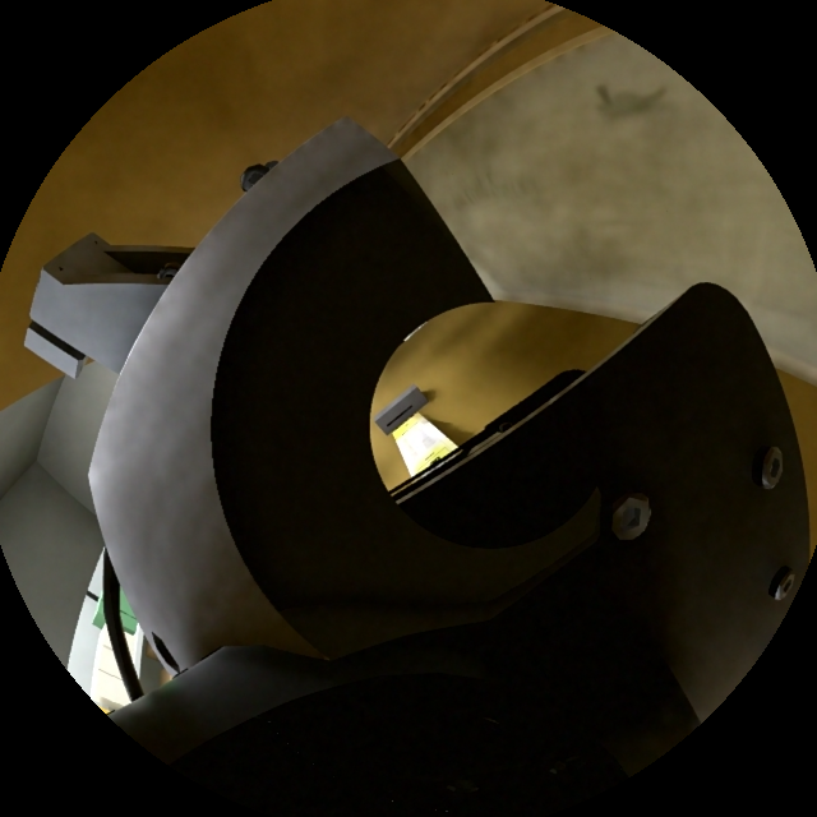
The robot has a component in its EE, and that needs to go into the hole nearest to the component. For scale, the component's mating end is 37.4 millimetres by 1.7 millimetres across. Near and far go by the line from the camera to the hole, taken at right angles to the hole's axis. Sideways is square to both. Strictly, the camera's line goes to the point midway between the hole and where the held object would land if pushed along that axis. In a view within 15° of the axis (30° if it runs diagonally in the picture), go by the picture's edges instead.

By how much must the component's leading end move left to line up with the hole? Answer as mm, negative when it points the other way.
+2.8
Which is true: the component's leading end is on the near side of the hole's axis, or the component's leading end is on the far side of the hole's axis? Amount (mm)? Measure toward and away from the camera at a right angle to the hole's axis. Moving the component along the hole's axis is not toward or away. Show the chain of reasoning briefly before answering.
Leading end at [405, 423], hole at [399, 415]
Gap along the axis ≈ 13.0 mm
Pushed straight in, it lands at [404, 420]
Its miss has a component of 5.7 px to the far side
Scale that way ≈ 0.82 px/mm
Offset = 5.7 / 0.82 = 7.0 mm
So: 7.0 mm to the far side
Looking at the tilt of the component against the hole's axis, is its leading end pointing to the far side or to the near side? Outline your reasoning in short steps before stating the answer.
If it were straight, the component would be seen about 18° from end-on
It's seen about 13° from end-on
Its back end leans 18 - 13 = 5° to the near side, so its leading end points to the far side
So: Far side
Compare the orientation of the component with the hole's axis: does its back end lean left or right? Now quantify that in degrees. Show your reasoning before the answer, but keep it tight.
Leading end at [405, 423]
50 mm back along its center line: [412, 432]
If it were straight, that would be at [411, 437]
The difference has a component of 2.2 px right
At about 1.03 px/mm, that's 2.2 / 1.03 = 2.1 mm
Its back end leans asin(2.1 / 50) = 2° that way, so its leading end points left
So: 2° right
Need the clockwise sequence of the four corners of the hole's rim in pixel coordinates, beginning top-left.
[386, 425], [411, 404], [413, 406], [387, 427]
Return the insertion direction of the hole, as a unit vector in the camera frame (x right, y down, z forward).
[-0.14, -0.23, 0.96]
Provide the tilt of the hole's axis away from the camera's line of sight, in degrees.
16
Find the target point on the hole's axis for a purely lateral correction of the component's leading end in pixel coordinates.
[400, 418]
